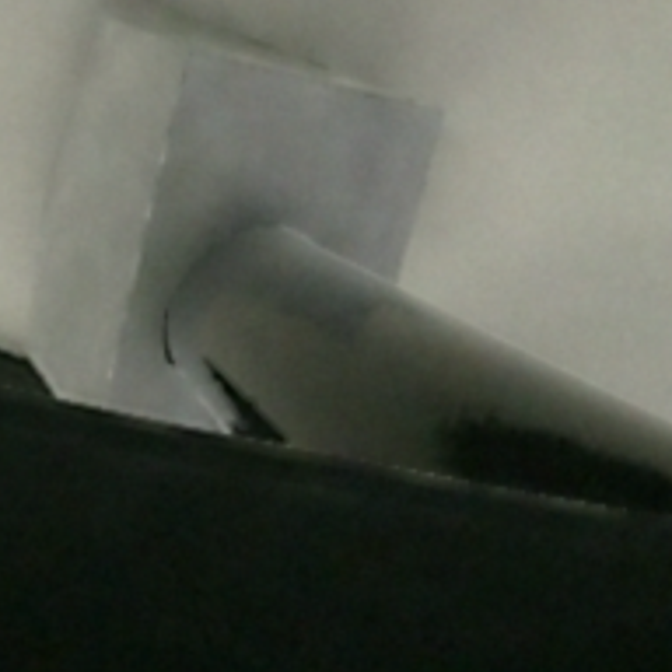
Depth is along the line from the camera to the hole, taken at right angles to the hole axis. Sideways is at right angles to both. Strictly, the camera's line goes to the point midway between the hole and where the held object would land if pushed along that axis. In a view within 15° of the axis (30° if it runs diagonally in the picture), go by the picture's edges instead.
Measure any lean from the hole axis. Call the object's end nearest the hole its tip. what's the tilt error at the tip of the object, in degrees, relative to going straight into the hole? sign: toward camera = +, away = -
-15°
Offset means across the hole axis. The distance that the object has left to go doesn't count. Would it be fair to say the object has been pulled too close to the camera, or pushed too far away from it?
pulled
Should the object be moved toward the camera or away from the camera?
away from the camera
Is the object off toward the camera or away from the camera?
toward the camera
